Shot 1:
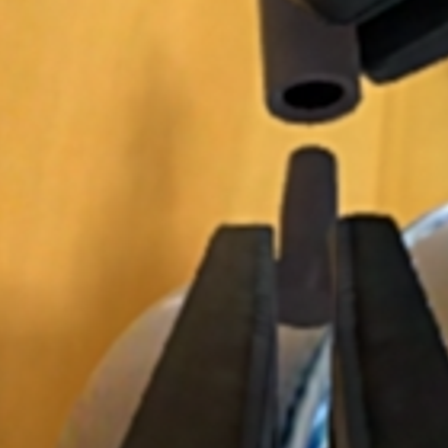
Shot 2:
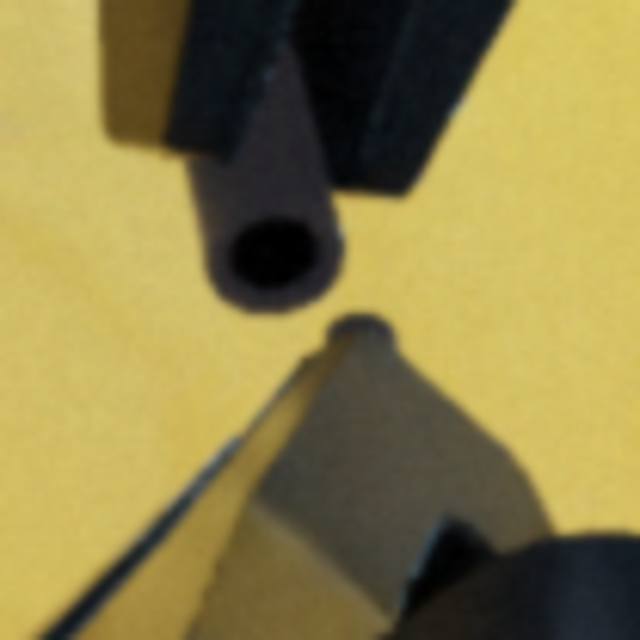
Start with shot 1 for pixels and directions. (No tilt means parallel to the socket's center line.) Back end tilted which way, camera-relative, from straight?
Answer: Toward the camera.
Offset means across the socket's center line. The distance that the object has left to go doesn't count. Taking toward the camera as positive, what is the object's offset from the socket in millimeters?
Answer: -7.3 mm
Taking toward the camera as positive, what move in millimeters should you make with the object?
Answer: 7.3 mm
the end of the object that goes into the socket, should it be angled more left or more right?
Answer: left
